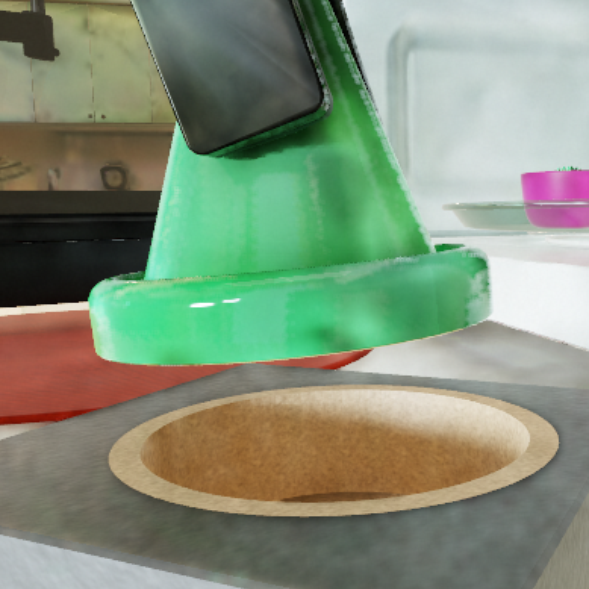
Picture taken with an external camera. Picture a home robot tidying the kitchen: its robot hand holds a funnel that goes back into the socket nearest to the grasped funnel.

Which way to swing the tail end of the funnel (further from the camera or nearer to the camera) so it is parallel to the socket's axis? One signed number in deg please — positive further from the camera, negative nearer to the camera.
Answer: -1
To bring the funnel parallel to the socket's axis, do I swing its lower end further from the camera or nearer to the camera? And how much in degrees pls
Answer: Further, 1 degree
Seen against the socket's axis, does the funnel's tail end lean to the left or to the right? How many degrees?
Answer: Left, 4 degrees
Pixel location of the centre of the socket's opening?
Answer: (338, 432)
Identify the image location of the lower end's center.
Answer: (300, 326)
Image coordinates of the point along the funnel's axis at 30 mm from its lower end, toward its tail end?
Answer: (281, 156)
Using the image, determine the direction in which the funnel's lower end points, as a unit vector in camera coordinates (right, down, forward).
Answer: [0.09, 0.98, 0.18]
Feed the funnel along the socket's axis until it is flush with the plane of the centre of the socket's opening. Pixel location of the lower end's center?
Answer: (305, 434)
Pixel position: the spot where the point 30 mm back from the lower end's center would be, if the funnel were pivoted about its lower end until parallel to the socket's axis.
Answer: (293, 156)
